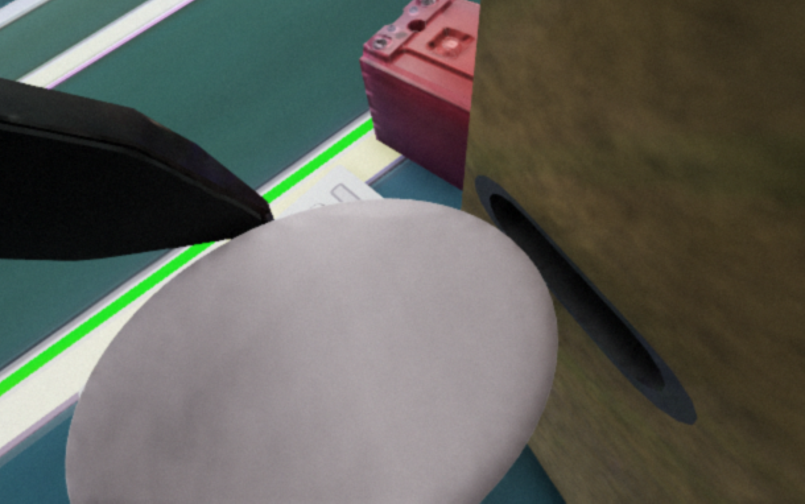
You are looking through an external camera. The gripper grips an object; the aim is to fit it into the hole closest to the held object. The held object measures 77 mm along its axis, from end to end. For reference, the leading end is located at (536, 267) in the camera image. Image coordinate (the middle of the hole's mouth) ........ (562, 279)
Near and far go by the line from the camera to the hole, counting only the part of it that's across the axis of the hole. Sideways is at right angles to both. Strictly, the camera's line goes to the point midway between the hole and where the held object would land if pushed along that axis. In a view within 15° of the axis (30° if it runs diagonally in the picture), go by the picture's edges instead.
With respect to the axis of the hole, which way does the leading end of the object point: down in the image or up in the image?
Down
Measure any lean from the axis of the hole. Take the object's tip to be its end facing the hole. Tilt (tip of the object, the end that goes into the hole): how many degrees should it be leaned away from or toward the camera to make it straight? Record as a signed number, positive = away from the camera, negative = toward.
5°
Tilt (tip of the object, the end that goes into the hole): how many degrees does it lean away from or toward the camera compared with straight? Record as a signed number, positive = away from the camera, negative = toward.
-5°
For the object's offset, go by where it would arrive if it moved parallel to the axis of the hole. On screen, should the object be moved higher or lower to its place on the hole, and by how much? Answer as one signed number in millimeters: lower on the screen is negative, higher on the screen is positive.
-3 mm
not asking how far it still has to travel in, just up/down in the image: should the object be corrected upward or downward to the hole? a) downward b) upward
a
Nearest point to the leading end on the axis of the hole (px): (528, 299)
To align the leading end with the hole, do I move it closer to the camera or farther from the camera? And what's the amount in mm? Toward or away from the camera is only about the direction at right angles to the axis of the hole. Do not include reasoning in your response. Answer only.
Farther, 11 mm
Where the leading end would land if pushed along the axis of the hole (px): (575, 245)
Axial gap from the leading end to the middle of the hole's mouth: 7 mm
